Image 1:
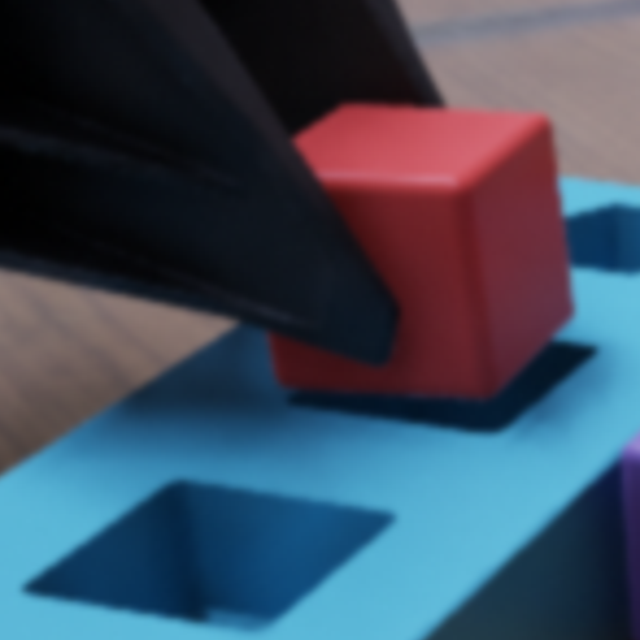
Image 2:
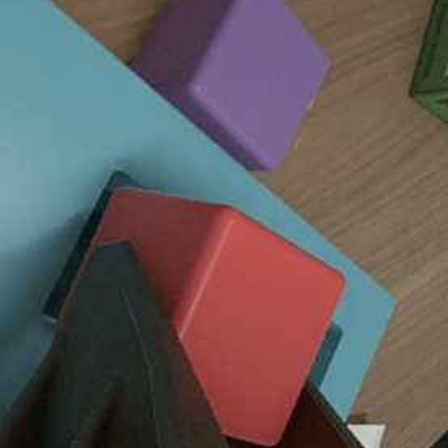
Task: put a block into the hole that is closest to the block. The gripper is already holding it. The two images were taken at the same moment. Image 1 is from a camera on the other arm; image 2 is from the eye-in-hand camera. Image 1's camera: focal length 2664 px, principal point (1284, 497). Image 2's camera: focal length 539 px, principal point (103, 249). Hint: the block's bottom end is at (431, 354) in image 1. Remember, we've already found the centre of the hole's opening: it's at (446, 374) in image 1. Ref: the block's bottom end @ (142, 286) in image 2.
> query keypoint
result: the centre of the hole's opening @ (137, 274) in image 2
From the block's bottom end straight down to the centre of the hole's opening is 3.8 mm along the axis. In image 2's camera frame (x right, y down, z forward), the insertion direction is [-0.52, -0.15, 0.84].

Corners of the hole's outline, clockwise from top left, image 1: (279, 403), (400, 317), (604, 346), (497, 436)
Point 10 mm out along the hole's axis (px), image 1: (441, 324)
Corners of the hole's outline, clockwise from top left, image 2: (115, 166), (219, 240), (156, 371), (38, 316)
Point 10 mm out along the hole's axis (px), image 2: (159, 282)
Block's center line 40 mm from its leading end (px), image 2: (252, 337)
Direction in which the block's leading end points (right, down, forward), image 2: [-0.49, -0.19, 0.85]
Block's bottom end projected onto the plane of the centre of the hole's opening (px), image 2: (134, 283)
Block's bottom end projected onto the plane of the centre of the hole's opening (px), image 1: (433, 373)

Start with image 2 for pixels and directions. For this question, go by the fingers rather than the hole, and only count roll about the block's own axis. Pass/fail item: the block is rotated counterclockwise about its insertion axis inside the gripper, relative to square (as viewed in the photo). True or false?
True

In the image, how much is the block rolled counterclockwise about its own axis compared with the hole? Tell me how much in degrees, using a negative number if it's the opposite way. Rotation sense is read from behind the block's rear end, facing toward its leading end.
5

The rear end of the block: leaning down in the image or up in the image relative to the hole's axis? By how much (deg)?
Down, 3 deg

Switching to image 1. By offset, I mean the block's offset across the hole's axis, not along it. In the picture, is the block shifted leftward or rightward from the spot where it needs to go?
It's shifted leftward.
